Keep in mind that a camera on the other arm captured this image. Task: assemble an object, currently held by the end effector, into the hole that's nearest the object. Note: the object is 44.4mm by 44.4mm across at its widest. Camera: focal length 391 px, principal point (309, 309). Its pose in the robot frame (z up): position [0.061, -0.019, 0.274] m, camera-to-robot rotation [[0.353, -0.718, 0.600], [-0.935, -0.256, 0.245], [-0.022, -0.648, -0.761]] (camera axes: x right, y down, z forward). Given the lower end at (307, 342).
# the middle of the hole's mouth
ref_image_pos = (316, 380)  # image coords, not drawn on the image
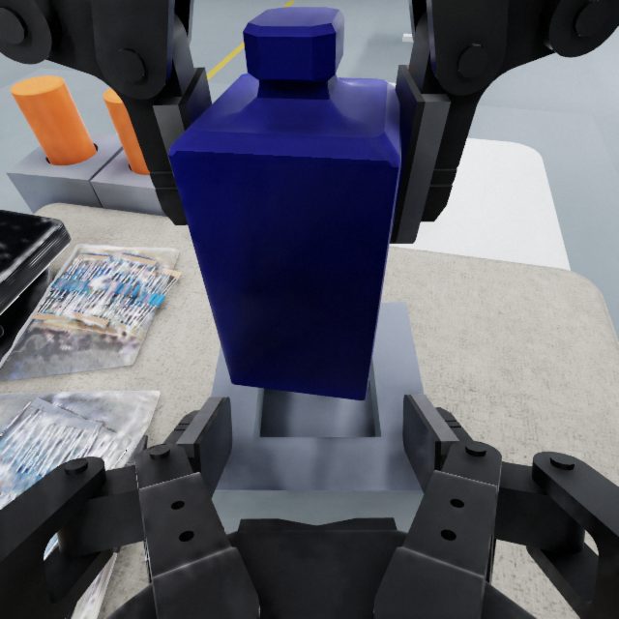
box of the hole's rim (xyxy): [252, 333, 381, 437]
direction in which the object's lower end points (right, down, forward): [0.02, 0.71, 0.70]
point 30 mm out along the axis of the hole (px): (316, 339)
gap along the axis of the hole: 30.6 mm
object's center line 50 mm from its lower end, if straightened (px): (303, 231)
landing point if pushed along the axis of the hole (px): (309, 384)
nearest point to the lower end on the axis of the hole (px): (316, 338)
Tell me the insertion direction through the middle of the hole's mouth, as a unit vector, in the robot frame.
[0.00, 0.00, -1.00]
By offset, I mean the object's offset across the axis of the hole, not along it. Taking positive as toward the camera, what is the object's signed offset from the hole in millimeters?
+1.7 mm
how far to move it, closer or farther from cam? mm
farther, 1.7 mm
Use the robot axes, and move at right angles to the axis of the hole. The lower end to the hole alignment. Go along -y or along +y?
-y
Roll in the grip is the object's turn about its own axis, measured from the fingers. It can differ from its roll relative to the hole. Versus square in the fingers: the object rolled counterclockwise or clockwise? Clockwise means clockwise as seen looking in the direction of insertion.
clockwise
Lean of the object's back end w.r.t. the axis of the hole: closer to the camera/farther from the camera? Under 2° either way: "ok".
farther
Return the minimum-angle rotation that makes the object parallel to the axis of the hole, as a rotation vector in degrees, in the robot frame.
[2, -5, 0]
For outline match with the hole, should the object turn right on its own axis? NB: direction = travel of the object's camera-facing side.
yes
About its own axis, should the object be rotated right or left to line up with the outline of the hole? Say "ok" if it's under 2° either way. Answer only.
right
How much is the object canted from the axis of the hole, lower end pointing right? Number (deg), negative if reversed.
0
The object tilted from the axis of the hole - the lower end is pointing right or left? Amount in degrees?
0°
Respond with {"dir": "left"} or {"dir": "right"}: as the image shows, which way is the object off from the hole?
{"dir": "left"}
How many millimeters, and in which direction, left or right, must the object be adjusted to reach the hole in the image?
3.1 mm, right
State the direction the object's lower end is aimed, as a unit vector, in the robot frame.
[-0.08, -0.03, -1.00]
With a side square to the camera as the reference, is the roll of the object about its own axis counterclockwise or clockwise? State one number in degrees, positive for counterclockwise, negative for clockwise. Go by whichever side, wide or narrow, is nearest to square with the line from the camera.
-11
